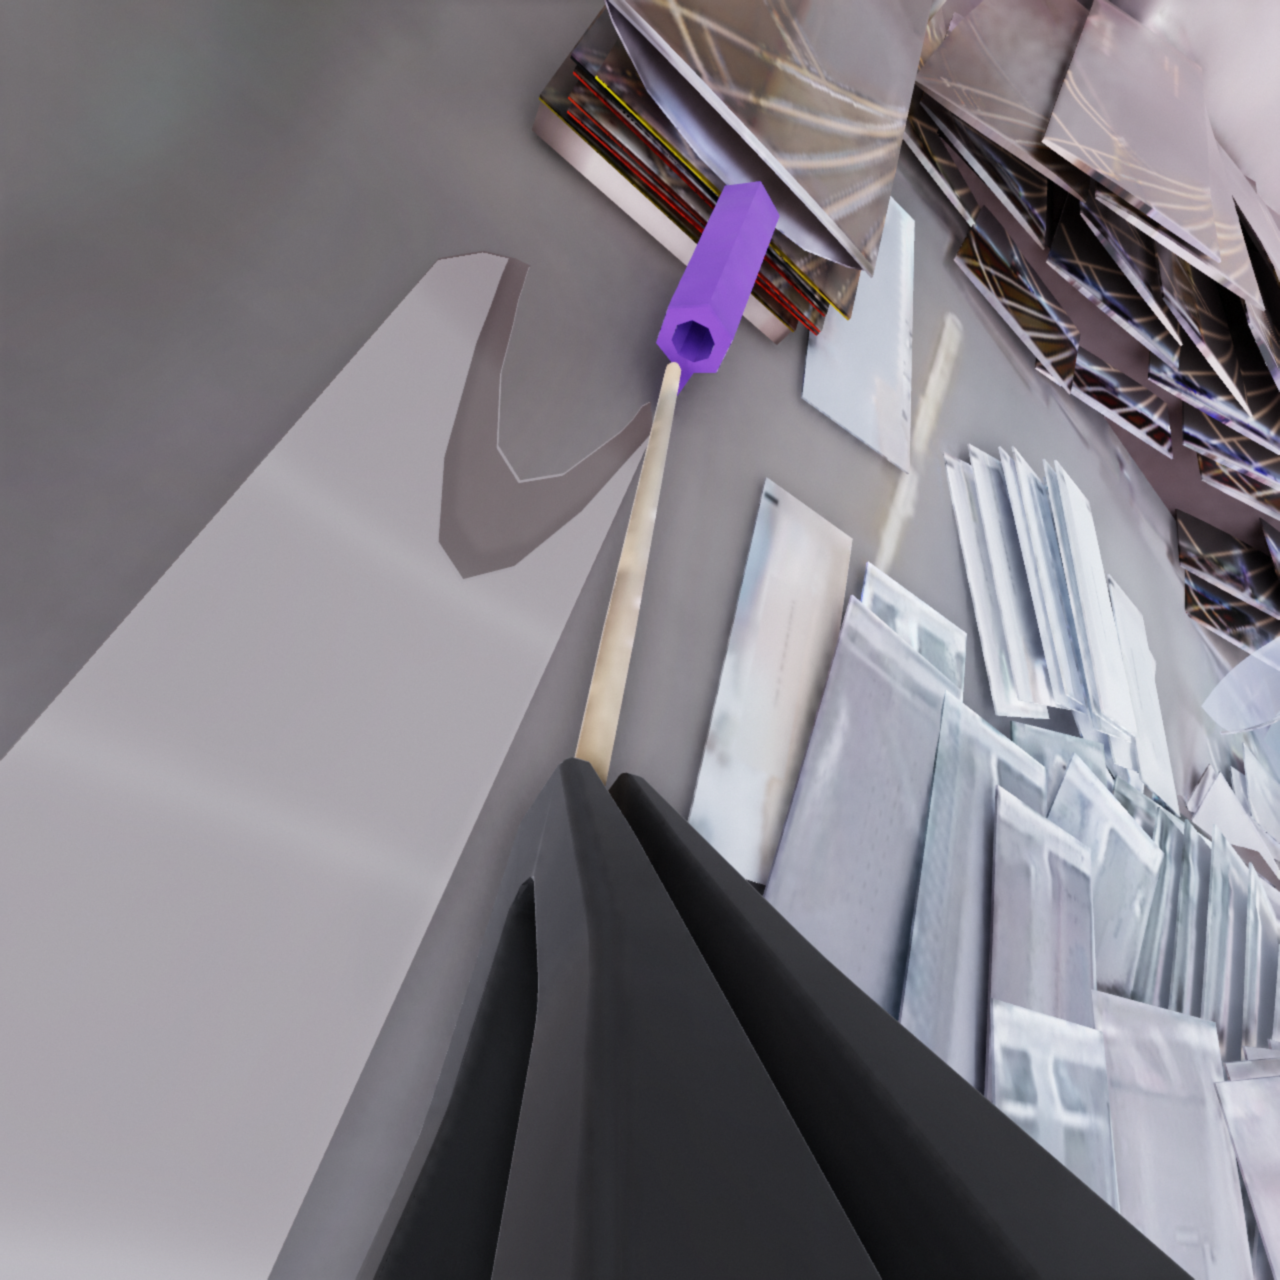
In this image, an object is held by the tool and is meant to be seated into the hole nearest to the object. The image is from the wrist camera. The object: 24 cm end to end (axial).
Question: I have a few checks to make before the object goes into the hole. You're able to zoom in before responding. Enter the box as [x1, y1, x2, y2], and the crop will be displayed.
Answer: [600, 290, 770, 460]
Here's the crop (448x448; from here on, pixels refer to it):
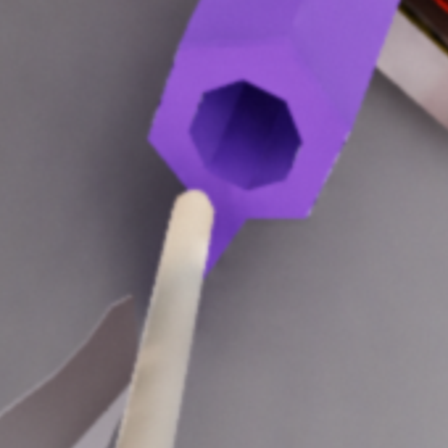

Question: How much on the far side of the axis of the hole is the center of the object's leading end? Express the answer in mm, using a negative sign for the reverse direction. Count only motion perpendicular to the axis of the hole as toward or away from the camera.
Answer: 5

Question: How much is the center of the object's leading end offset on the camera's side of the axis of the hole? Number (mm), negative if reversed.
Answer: -5

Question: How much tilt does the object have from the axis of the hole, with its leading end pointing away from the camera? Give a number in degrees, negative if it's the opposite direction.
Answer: 2

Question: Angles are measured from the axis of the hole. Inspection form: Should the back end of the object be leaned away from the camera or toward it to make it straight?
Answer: The back end should be leaned 2° away from the camera.

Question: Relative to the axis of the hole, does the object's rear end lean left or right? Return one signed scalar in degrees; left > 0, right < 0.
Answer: -8

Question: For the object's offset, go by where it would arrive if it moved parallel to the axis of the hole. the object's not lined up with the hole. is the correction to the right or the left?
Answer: to the right

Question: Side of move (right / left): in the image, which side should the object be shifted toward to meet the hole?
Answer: Right

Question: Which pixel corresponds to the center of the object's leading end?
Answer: [195, 201]

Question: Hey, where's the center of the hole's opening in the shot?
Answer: [245, 137]

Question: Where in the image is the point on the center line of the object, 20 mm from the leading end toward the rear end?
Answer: [155, 393]

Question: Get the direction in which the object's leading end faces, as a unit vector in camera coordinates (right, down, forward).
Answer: [0.17, -0.90, 0.41]

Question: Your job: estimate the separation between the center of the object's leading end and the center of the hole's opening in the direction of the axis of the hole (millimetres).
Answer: 3 mm

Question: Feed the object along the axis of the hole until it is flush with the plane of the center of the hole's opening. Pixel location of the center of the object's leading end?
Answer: [205, 178]

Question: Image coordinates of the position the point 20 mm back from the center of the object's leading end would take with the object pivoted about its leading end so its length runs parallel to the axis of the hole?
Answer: [115, 386]
